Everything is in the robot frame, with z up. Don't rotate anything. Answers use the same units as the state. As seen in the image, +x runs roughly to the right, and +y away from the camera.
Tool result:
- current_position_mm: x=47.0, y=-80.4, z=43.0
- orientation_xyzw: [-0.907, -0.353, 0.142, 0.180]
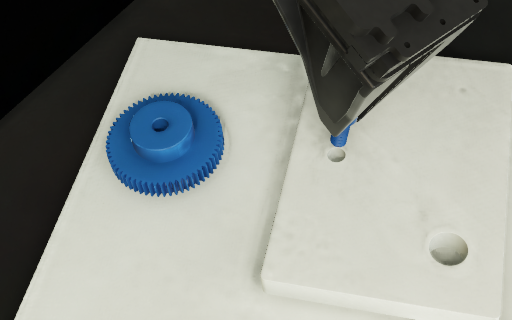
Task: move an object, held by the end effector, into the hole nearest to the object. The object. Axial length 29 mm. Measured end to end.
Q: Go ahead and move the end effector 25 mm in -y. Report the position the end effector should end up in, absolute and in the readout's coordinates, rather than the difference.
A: x=47.0, y=-105.4, z=43.0
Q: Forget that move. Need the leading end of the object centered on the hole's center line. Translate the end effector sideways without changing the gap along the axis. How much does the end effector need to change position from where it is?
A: x=-0.9, y=-3.8, z=0.0
